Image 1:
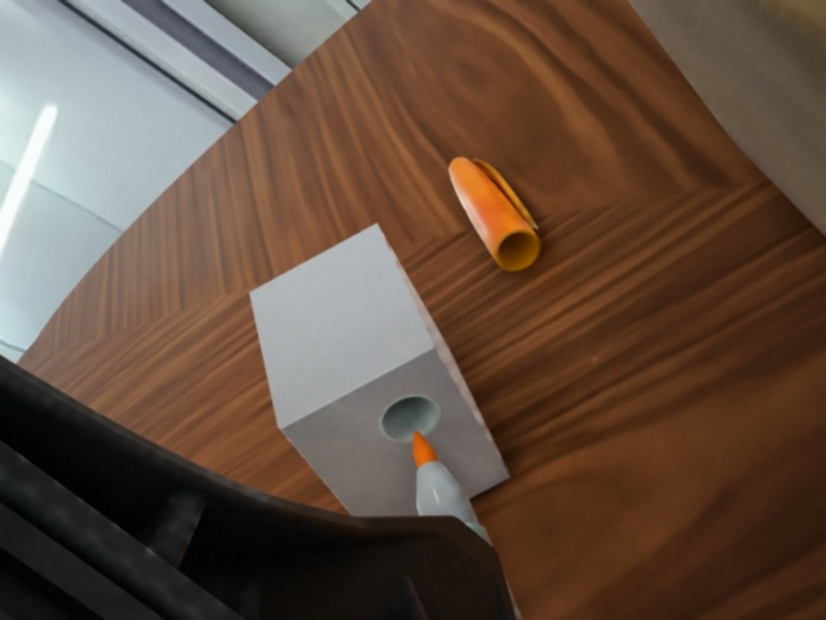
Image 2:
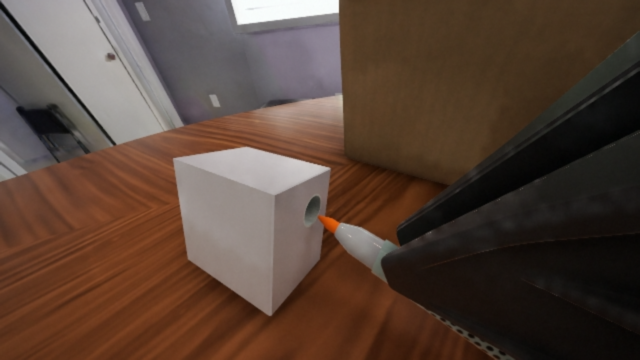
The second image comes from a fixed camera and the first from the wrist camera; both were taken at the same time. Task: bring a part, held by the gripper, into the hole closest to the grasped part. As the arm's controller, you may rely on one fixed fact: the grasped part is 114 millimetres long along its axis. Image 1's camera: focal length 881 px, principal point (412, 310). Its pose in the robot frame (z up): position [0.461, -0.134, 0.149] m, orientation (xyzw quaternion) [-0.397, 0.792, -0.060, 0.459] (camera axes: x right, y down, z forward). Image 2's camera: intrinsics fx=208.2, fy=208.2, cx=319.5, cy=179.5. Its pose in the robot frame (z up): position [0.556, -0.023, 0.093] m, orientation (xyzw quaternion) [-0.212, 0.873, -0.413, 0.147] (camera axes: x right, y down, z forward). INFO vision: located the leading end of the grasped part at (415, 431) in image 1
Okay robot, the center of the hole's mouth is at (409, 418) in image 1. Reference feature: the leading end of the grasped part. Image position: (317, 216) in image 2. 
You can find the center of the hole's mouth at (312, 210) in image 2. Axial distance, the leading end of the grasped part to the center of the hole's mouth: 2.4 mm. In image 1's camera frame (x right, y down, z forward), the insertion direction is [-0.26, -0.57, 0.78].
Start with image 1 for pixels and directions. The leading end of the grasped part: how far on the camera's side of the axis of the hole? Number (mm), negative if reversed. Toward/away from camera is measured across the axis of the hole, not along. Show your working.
Image 1: leading end at (415, 431), hole at (409, 418)
Image 2: leading end at (317, 216), hole at (312, 210)
Let g be the gap along the axis, d the offset away from image 1's camera, and s the offset to the right in image 1
s ≈ 0.2 mm
In image 1 it looks 2.8 mm out along the axis: 0.71 g + 0.7 d = 2.8
In image 2 it looks 1.3 mm across the axis (down is positive): 0.92 d - 0.39 s = 1.3
Solving: g = 2.5 mm, d = 1.5 mm
Answer: -1.5
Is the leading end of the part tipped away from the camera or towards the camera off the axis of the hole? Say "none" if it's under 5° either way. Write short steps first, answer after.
Leading end at (415, 431)
10 mm back along its center line: (430, 471)
If it were straight, that would be at (428, 465)
The difference has a component of 7.1 px away from the camera
At about 3.35 px/mm, that's 7.1 / 3.35 = 2.1 mm
Its back end leans asin(2.1 / 10) = 12° that way, so its leading end points towards the camera
Answer: towards
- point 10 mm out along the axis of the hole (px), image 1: (422, 452)
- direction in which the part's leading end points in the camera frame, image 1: [-0.30, -0.72, 0.62]
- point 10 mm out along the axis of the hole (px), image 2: (336, 218)
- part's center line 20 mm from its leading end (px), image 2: (363, 245)
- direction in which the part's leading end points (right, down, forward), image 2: [-0.80, -0.45, 0.39]
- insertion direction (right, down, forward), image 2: [-0.87, -0.25, 0.43]
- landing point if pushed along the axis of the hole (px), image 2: (312, 214)
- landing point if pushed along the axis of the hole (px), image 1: (412, 423)
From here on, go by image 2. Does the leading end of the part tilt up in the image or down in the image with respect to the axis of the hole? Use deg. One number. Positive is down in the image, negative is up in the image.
-12
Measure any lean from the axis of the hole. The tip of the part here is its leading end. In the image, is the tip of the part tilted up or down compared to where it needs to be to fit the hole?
up
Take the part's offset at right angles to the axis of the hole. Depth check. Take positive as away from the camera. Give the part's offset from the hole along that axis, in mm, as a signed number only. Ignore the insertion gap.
+0.7
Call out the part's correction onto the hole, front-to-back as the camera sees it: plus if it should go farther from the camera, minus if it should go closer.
-0.7 mm
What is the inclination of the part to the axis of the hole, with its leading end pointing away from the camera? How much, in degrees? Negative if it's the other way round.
-4
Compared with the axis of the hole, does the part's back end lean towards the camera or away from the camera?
away
